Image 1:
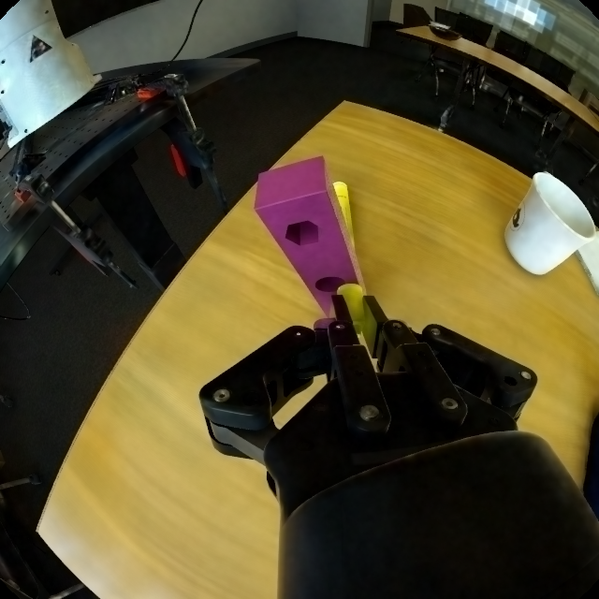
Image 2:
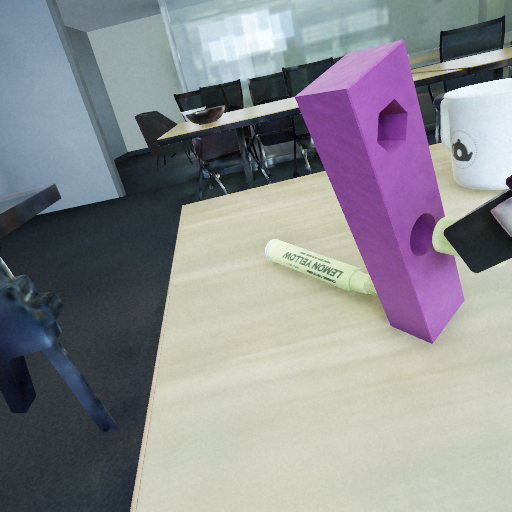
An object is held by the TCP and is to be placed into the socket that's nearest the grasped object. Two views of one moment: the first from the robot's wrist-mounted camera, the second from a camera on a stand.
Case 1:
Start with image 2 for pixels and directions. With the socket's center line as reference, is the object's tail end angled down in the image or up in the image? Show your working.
Leading end at (442, 234)
10 mm back along its center line: (464, 238)
If it were straight, that would be at (464, 239)
The difference has a component of 0.9 px up in the image
At about 2.35 px/mm, that's 0.9 / 2.35 = 0.4 mm
Its tail end leans asin(0.4 / 10) = 2° that way, so its leading end points down in the image
Answer: Up

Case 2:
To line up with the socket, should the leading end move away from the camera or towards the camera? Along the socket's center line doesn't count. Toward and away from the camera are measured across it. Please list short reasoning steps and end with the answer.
Image 2: leading end at (442, 234), socket at (423, 234)
Image 1: leading end at (349, 290), socket at (330, 284)
Let g be the gap along the axis, d the offset away from image 2's camera, and s the offset downward in image 2
s ≈ -1.6 mm
In image 2 it looks 7.7 mm out along the axis: 0.87 g + 0.49 d = 7.7
In image 1 it looks 12.0 mm across the axis (right is positive): 0.82 d - 0.57 s = 12.0
Solving: g = 1.2 mm, d = 13.5 mm
Answer: Towards
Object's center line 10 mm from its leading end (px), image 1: (350, 303)
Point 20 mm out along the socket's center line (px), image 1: (332, 314)
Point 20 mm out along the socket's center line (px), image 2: (470, 244)
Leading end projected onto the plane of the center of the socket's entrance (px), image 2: (439, 234)
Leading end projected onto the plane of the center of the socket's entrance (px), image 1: (349, 288)
